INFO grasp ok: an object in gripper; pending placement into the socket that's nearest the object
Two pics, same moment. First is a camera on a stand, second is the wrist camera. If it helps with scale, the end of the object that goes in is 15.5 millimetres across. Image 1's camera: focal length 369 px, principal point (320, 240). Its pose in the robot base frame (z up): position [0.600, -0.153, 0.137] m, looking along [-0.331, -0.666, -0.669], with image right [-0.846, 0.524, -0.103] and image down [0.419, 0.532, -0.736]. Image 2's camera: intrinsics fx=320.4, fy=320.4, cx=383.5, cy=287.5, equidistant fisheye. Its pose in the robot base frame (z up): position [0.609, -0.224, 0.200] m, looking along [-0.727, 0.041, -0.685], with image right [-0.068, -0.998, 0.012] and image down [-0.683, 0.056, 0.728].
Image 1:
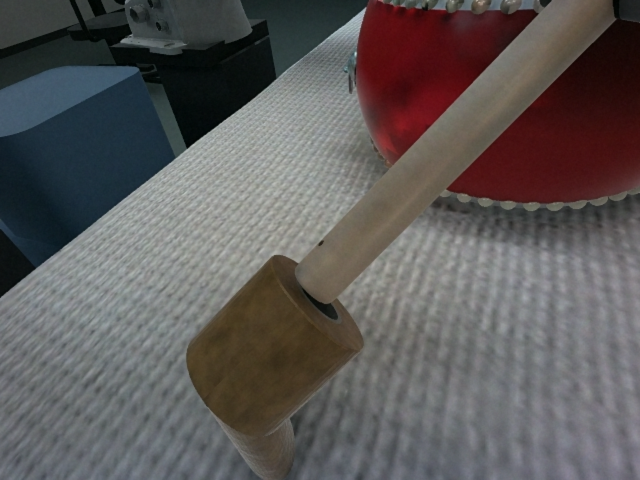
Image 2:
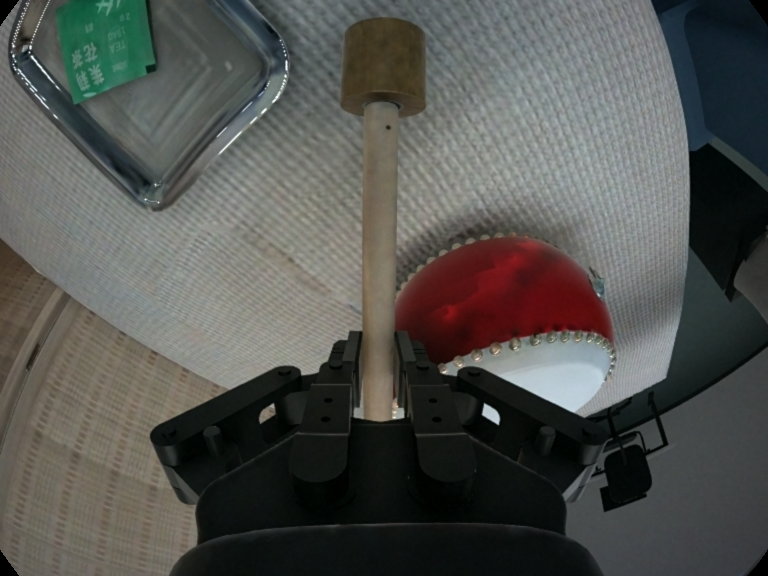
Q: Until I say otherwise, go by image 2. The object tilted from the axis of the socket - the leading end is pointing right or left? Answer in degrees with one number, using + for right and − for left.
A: -1
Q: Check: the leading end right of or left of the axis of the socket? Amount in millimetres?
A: Left, 0.7 mm
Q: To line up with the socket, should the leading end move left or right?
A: Right
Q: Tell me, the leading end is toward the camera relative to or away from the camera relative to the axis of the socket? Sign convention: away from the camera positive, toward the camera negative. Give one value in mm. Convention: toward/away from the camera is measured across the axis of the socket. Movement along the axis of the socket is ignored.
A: -8.2
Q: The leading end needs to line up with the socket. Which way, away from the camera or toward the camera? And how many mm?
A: Away, 8.2 mm
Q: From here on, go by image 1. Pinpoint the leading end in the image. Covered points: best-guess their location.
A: (309, 288)
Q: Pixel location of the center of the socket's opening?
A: (319, 299)
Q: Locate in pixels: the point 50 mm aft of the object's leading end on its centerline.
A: (428, 167)
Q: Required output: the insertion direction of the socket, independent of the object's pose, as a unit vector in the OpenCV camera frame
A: [-0.69, 0.70, 0.15]
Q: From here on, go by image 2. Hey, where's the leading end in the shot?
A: (381, 105)
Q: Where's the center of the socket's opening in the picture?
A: (382, 106)
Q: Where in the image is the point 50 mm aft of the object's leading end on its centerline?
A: (379, 211)
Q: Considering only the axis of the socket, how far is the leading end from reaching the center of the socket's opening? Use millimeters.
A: 2.2 mm
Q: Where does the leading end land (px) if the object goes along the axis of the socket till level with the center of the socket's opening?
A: (381, 101)
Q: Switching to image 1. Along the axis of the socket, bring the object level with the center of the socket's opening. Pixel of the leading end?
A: (304, 293)
